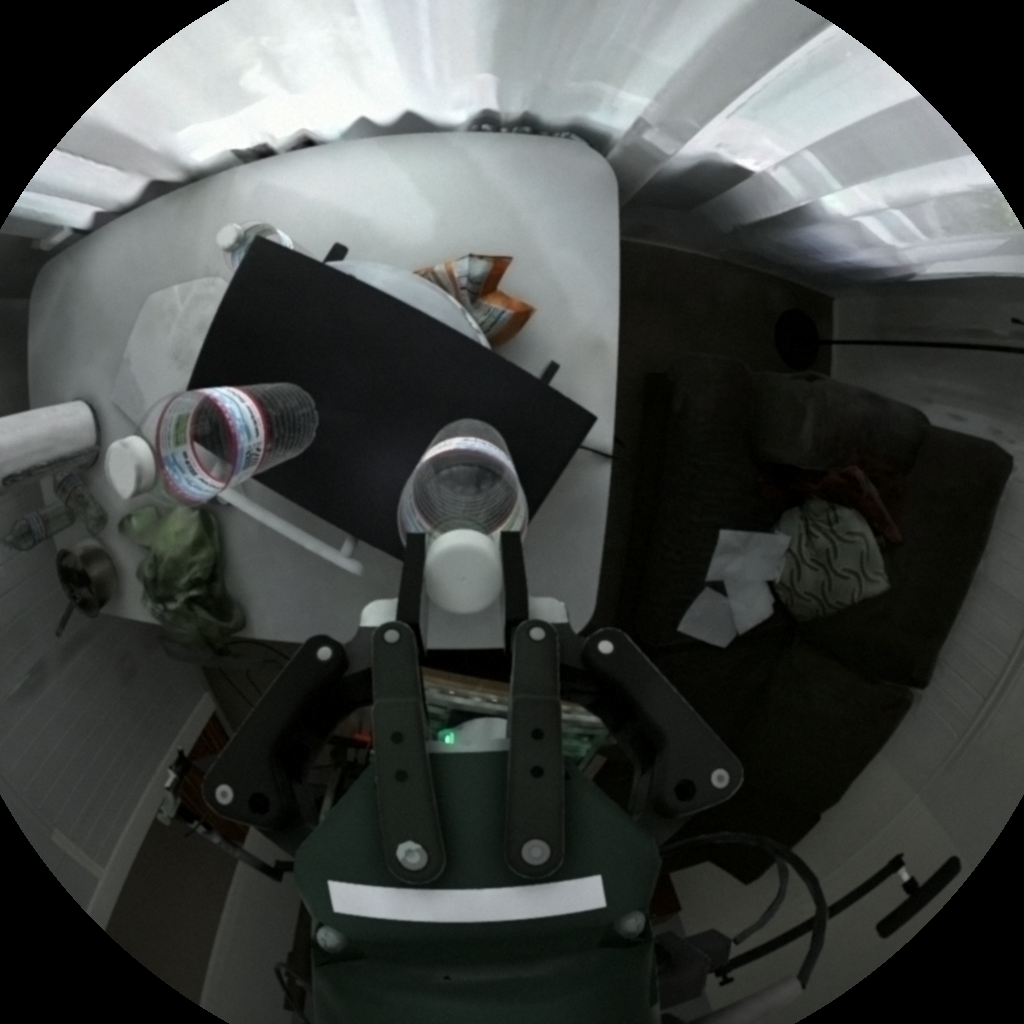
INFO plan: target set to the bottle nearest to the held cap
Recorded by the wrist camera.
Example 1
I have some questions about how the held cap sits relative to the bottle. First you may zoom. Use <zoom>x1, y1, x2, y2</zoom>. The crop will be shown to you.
<zoom>410, 500, 550, 640</zoom>
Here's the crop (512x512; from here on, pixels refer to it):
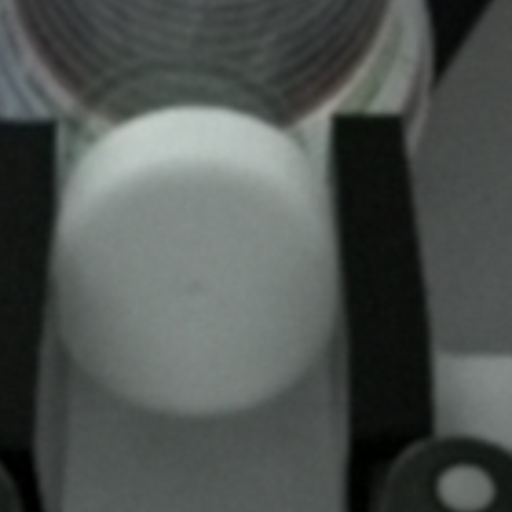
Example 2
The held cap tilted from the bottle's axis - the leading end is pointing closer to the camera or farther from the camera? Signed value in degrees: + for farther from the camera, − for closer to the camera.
2
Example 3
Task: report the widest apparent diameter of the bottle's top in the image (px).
263
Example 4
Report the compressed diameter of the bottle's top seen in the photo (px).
234
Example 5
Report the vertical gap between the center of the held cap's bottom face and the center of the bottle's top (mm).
17
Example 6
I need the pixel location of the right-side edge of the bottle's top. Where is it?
[312, 190]
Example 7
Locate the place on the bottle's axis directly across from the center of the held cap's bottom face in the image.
[174, 256]
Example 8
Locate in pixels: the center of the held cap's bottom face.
[197, 242]
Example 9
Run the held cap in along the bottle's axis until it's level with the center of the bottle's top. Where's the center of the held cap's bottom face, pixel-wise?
[200, 168]
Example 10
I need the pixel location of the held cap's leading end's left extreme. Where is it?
[54, 232]
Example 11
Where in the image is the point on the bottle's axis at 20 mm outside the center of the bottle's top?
[173, 269]
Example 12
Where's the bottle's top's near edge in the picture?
[188, 57]
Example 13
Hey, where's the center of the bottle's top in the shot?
[180, 181]
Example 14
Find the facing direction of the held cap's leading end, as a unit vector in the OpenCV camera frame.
[-0.10, -0.30, 0.95]
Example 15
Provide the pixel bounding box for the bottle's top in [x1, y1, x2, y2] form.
[51, 58, 311, 296]
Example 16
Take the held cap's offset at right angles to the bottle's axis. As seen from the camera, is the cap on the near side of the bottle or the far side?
near
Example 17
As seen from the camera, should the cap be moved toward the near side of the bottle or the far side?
far
